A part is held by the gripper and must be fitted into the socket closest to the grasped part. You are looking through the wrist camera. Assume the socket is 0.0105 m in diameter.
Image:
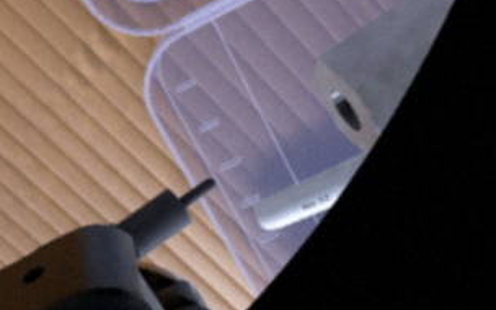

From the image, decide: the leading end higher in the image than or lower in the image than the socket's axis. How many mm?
Higher, 3.0 mm
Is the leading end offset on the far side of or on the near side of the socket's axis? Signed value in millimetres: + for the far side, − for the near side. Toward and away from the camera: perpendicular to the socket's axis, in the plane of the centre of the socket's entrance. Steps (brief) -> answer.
Leading end at (214, 180), socket at (345, 110)
Gap along the axis ≈ 31.8 mm
Pushed straight in, it lands at (337, 99)
Its miss has a component of 0.3 px to the far side
Scale that way ≈ 1.34 px/mm
Offset = 0.3 / 1.34 = 0.2 mm
=> +0.2
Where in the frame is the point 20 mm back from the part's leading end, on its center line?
(140, 233)
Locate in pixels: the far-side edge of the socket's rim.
(340, 114)
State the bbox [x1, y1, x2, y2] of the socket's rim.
[331, 90, 360, 131]
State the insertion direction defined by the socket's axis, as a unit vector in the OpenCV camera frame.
[0.84, -0.55, -0.02]
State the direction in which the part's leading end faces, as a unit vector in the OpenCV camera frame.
[0.81, -0.58, 0.06]
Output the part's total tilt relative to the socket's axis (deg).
5°
